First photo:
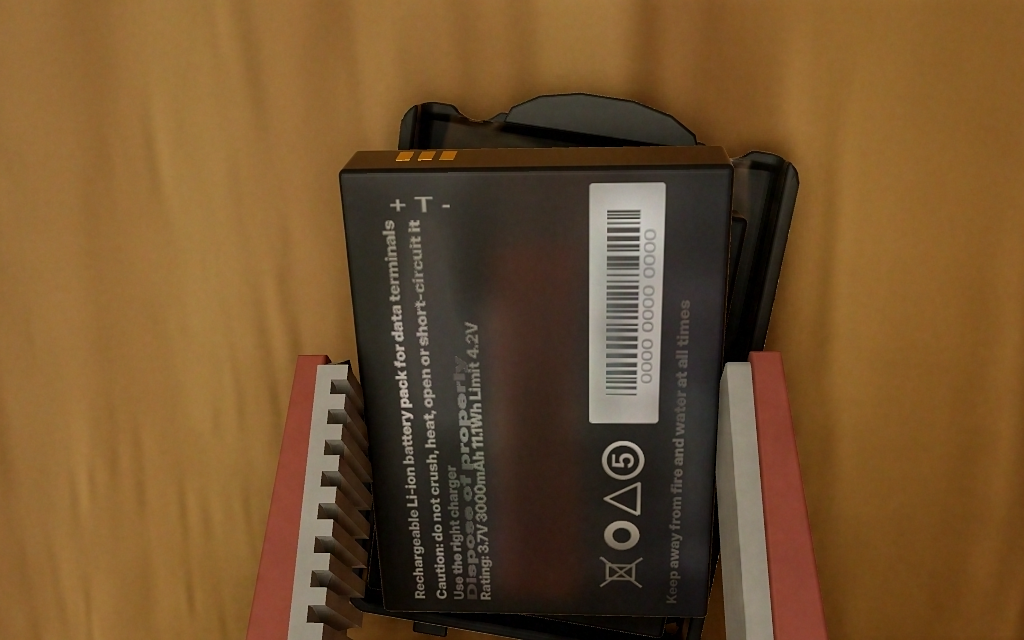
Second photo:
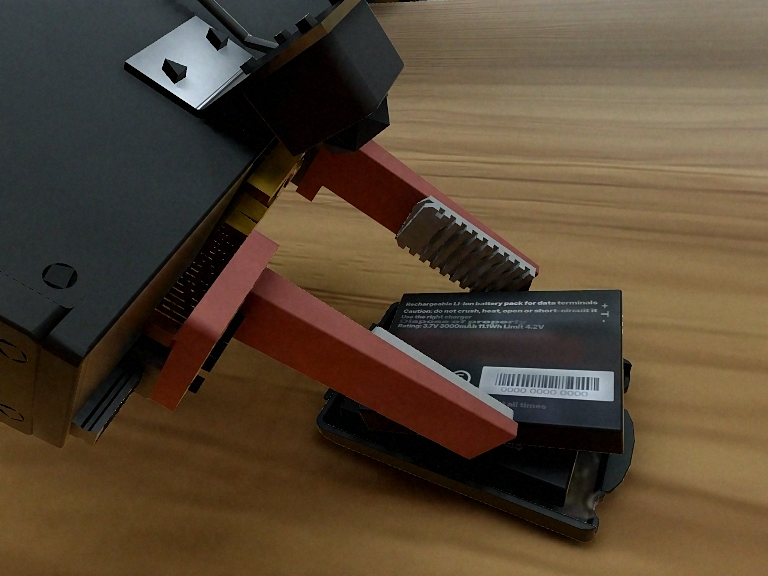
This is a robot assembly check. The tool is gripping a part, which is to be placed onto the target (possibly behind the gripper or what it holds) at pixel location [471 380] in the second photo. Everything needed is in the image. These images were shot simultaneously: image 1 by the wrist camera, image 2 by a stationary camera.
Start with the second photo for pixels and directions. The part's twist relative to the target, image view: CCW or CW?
CCW

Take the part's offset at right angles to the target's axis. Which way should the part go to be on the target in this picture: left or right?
left

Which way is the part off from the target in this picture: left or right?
right

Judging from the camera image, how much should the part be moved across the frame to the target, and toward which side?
7.7 mm toward the left

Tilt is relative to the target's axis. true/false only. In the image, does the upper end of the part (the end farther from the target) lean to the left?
true

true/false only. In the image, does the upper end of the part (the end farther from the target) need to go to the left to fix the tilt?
false

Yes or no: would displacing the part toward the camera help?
No

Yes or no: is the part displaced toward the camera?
Yes

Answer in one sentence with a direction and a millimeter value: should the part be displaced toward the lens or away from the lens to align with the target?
It should be displaced 1.2 mm away from the lens.
